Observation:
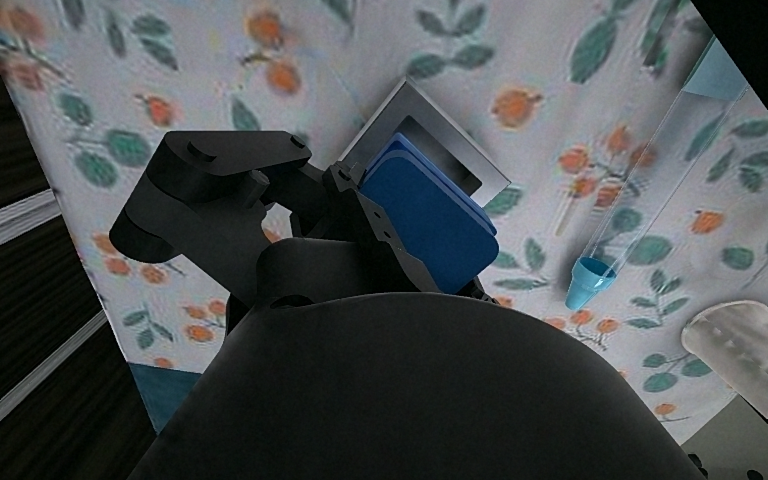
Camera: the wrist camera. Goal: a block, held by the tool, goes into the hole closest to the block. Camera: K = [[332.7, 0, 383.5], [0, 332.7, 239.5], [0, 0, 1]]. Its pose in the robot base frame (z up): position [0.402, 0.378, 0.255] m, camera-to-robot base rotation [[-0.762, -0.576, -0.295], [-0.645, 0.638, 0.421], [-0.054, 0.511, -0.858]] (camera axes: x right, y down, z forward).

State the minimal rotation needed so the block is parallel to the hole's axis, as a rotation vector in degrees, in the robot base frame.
[-5, -4, 0]
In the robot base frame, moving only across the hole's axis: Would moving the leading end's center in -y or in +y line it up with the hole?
-y
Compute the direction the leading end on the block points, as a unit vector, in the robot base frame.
[-0.08, 0.08, -0.99]
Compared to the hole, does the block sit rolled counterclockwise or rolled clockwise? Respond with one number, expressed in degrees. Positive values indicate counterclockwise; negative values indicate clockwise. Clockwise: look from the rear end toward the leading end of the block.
0
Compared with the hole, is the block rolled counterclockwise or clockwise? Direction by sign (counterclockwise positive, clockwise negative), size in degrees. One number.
0
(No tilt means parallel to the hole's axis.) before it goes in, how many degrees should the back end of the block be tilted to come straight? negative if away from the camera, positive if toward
-6°
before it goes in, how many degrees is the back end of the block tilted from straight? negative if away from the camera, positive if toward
+6°
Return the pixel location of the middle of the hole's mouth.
x=411, y=187
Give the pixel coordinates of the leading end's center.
x=403, y=214
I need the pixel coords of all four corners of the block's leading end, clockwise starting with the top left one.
x=398, y=130, x=485, y=211, x=407, y=284, x=323, y=217
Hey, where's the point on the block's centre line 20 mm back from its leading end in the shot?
x=402, y=228
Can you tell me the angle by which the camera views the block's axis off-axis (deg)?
20
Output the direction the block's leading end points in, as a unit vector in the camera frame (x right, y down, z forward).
[0.06, -0.41, 0.91]
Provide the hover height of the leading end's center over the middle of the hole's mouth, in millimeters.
39.7
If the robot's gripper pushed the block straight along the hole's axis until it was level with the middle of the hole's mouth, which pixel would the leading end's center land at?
x=403, y=187
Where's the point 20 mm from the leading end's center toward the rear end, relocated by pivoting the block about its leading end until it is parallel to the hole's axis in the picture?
x=402, y=232
